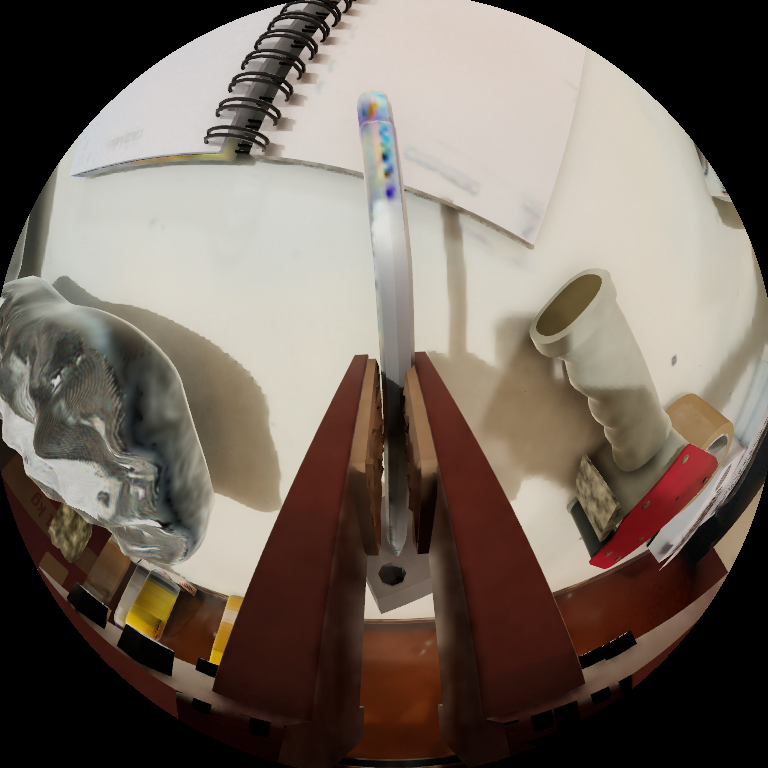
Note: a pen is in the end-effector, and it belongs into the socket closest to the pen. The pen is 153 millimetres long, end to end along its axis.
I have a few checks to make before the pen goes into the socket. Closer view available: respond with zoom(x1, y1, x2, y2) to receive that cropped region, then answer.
zoom(350, 500, 460, 610)
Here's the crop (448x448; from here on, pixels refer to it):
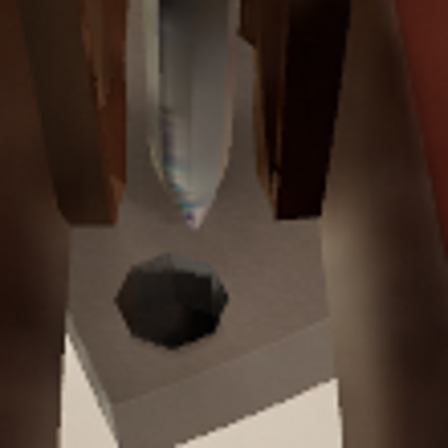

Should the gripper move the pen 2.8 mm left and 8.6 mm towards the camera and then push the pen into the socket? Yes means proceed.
Yes. It's already straight, so go ahead.
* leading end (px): [194, 225]
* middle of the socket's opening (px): [172, 299]
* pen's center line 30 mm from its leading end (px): [187, 71]
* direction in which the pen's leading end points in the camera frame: [0.05, 0.90, 0.44]
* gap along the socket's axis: 1.0 mm
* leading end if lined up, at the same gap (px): [171, 296]
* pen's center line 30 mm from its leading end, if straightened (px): [186, 73]
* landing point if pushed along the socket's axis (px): [194, 229]
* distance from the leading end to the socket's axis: 9.1 mm
